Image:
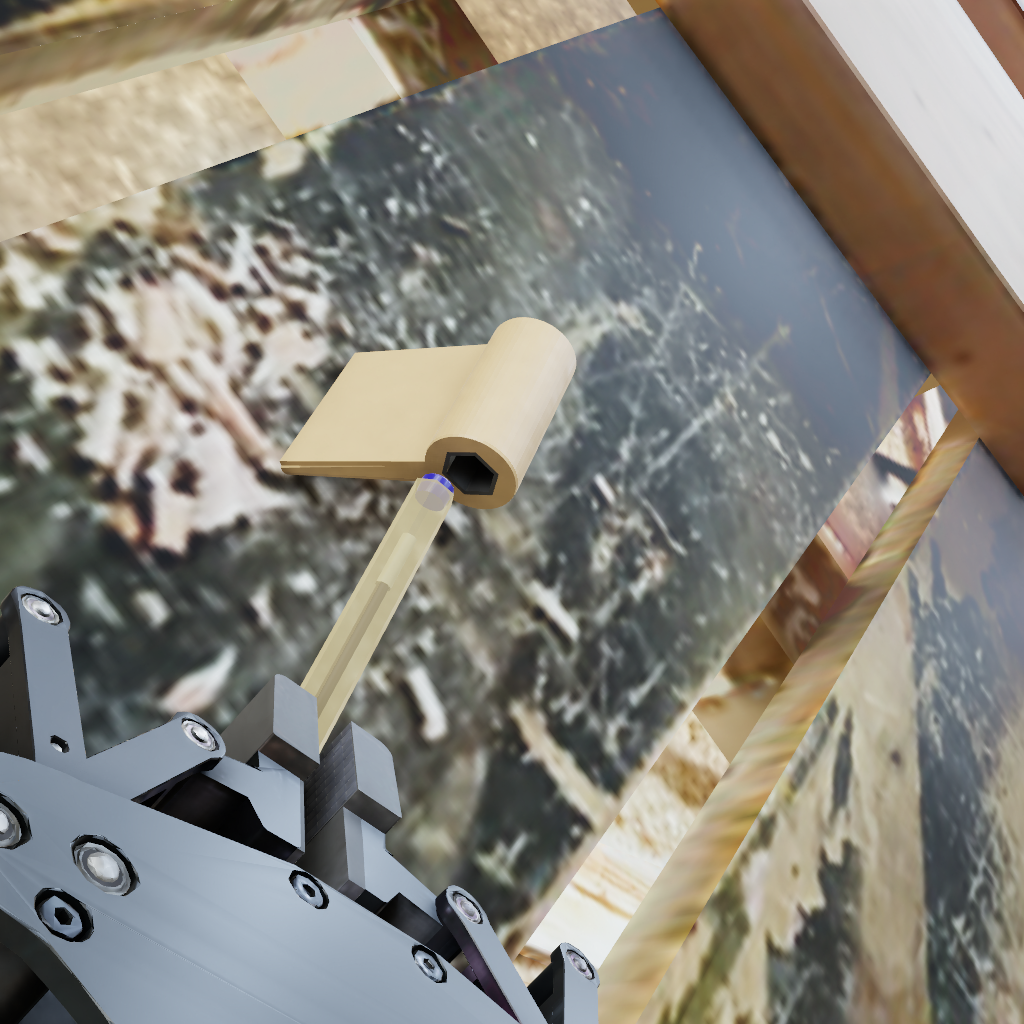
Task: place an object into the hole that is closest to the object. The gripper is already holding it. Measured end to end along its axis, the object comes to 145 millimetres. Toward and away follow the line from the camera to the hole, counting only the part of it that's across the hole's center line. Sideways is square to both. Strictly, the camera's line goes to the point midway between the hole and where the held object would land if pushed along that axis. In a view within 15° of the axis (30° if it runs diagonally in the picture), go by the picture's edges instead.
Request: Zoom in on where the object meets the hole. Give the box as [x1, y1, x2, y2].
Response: [260, 340, 540, 620]
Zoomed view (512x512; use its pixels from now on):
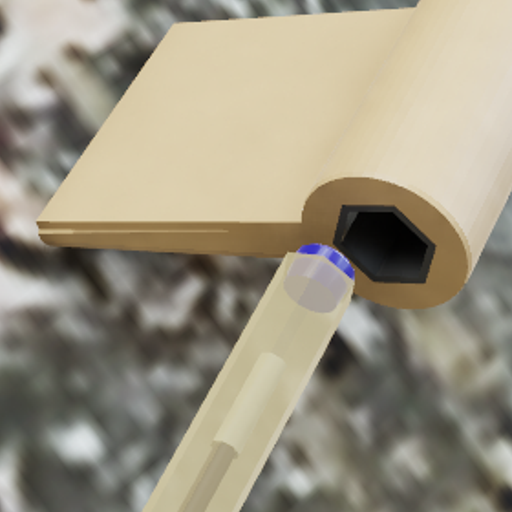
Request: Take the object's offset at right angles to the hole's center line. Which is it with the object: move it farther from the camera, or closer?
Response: Move it farther from the camera, 1.9 mm.
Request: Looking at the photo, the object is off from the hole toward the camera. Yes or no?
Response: Yes
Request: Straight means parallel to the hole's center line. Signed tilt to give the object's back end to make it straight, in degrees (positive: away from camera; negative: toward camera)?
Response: -8°
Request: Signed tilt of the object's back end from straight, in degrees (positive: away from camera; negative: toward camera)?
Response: +8°
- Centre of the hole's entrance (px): (383, 244)
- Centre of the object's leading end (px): (327, 261)
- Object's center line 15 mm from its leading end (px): (259, 387)
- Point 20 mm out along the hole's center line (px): (304, 393)
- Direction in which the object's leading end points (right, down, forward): [0.37, -0.76, 0.53]
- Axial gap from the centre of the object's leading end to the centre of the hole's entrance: 6.8 mm
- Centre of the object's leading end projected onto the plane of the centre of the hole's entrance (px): (354, 213)
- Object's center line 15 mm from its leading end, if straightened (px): (264, 376)
